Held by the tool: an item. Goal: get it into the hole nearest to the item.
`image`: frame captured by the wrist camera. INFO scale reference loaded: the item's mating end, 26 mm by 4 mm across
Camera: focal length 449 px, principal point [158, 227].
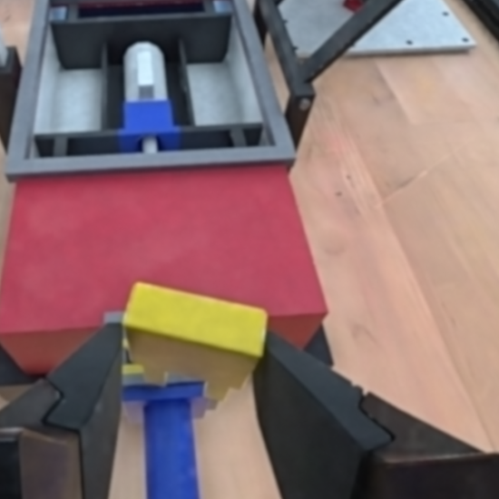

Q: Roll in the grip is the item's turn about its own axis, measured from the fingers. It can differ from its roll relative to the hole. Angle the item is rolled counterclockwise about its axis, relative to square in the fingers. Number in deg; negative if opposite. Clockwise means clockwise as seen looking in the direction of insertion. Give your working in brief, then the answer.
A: Across its bottom, its midline runs from [148, 379] to [221, 397]
Square in the fingers, that would run from [147, 388] to [222, 388]
So it's rolled about 13° clockwise
=> -13
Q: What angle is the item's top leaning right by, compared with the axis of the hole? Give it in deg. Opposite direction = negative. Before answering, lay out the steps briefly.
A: Bottom at [184, 388]
50 mm back along its center line: [192, 334]
If it were straight, that would be at [191, 331]
The difference has a component of 0.9 px right
At about 4.25 px/mm, that's 0.9 / 4.25 = 0.2 mm
Its top leans asin(0.2 / 50) = 0° that way
=> 0
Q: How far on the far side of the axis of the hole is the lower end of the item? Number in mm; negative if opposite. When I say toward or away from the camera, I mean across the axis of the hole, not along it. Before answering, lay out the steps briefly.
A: Bottom at [184, 388], hole at [164, 353]
Gap along the axis ≈ 1.7 mm
Pushed straight in, it lands at [184, 389]
Its miss has a component of 34.8 px toward the camera
Scale that way ≈ 2.96 px/mm
Offset = 34.8 / 2.96 = 11.8 mm
=> -11.8
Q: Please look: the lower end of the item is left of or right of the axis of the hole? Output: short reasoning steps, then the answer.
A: Bottom at [184, 388], hole at [164, 353]
Gap along the axis ≈ 1.7 mm
Pushed straight in, it lands at [184, 389]
Its miss has a component of 22.1 px right
Scale that way ≈ 2.95 px/mm
Offset = 22.1 / 2.95 = 7.5 mm
=> Right
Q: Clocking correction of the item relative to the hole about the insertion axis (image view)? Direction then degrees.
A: CCW 17 deg
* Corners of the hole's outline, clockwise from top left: [123, 346], [203, 341], [206, 360], [123, 365]
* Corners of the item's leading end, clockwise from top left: [149, 375], [222, 393], [221, 401], [147, 383]
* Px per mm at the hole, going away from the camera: 2.8
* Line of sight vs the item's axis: 14°
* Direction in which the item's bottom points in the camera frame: [0.01, 0.55, 0.83]
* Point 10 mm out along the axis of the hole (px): [163, 343]
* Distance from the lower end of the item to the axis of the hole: 14.0 mm
